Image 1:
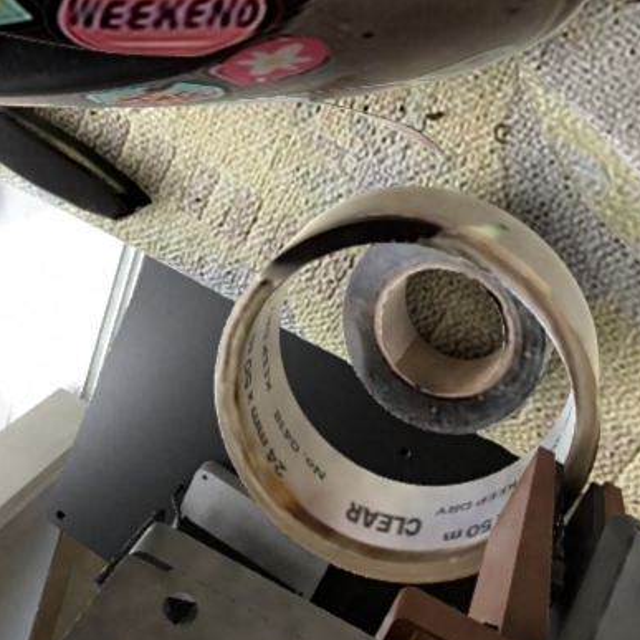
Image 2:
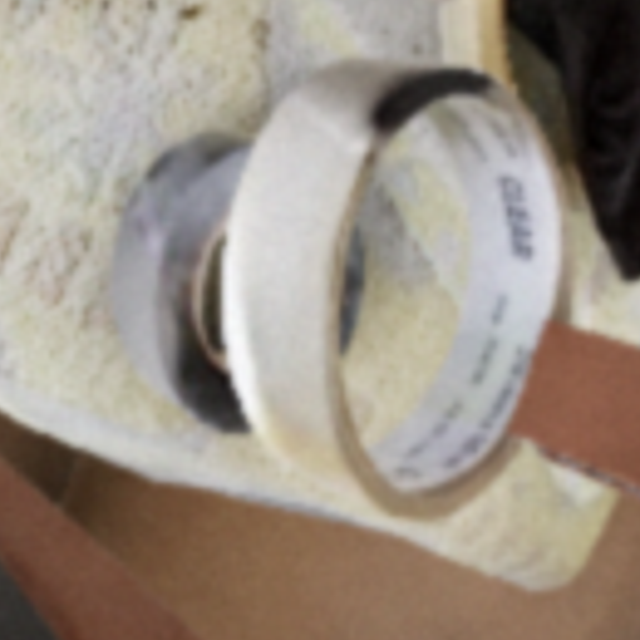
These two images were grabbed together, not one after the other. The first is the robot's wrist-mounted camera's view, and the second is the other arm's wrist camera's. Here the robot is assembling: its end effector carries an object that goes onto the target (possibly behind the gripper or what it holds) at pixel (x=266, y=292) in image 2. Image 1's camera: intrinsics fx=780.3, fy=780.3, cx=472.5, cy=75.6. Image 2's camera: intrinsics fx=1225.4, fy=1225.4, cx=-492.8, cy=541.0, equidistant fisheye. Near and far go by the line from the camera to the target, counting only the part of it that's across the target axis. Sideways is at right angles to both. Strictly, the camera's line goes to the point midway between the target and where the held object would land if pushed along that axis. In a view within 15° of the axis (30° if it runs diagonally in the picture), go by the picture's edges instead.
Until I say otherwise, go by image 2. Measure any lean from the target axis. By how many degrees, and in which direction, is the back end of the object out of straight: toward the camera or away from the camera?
6.2°, away from the camera
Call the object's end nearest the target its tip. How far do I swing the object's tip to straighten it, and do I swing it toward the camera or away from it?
6.2°, away from the camera
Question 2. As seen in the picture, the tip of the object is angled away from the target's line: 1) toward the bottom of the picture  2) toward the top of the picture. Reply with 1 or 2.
1
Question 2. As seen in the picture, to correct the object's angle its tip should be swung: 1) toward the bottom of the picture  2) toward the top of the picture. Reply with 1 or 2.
2
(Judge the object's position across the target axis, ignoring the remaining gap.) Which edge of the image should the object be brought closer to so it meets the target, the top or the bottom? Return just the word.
bottom
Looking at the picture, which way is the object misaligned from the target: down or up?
Up
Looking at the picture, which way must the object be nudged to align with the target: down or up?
Down
